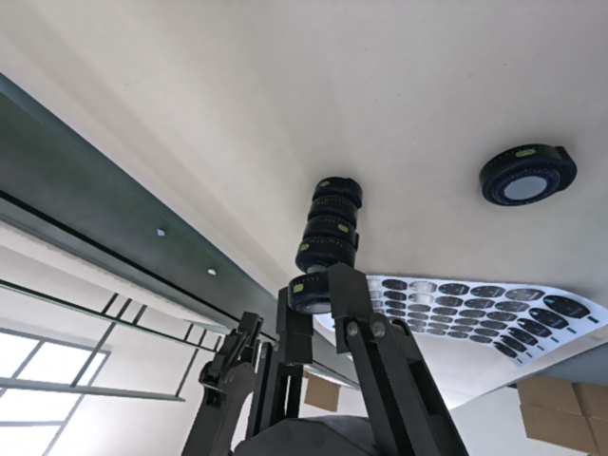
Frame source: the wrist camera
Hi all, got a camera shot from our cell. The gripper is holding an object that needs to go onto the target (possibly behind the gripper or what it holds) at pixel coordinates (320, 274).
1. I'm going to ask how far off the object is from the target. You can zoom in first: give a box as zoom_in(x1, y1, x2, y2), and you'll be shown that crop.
zoom_in(260, 240, 360, 340)
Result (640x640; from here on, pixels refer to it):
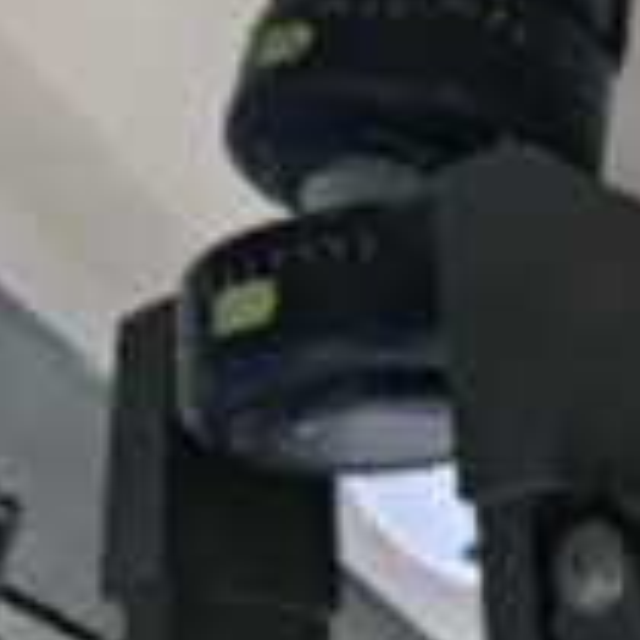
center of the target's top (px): (387, 220)
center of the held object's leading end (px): (379, 273)
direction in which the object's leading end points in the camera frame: [-0.05, -0.83, 0.56]
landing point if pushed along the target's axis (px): (391, 212)
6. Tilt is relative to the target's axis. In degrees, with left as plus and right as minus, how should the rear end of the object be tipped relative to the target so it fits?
+16°
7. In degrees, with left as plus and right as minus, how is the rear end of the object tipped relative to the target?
-16°
